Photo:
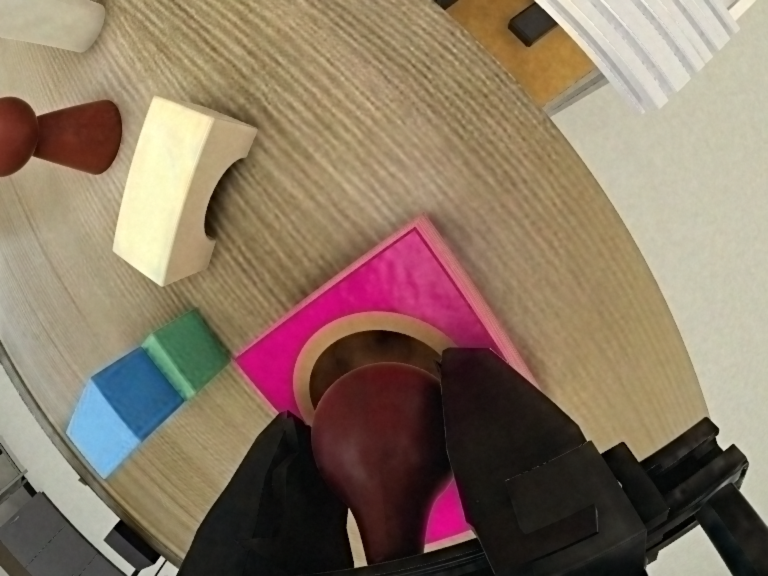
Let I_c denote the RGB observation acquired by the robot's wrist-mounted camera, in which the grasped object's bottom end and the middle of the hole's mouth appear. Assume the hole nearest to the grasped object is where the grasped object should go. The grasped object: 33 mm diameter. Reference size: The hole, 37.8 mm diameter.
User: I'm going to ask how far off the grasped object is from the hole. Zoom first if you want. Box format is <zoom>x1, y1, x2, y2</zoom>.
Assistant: <zoom>230, 166, 640, 576</zoom>
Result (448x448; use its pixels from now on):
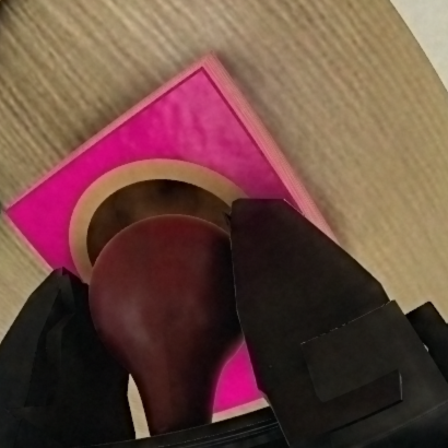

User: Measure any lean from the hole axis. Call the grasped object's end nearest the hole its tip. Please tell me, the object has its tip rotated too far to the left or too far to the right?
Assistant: Too far to the left.

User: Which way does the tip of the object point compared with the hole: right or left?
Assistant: Left

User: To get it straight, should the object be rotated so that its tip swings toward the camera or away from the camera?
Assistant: Away from the camera

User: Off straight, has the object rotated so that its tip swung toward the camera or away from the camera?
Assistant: Toward the camera

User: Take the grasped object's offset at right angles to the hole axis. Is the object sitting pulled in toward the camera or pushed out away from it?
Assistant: Pulled in toward the camera, 1 mm.
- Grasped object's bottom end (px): (171, 265)
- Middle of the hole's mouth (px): (166, 256)
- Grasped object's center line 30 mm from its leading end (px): (177, 387)
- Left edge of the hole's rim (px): (86, 233)
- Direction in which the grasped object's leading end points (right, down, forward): [-0.03, -0.41, 0.91]
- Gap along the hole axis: 0.004 m
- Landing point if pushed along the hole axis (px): (173, 254)
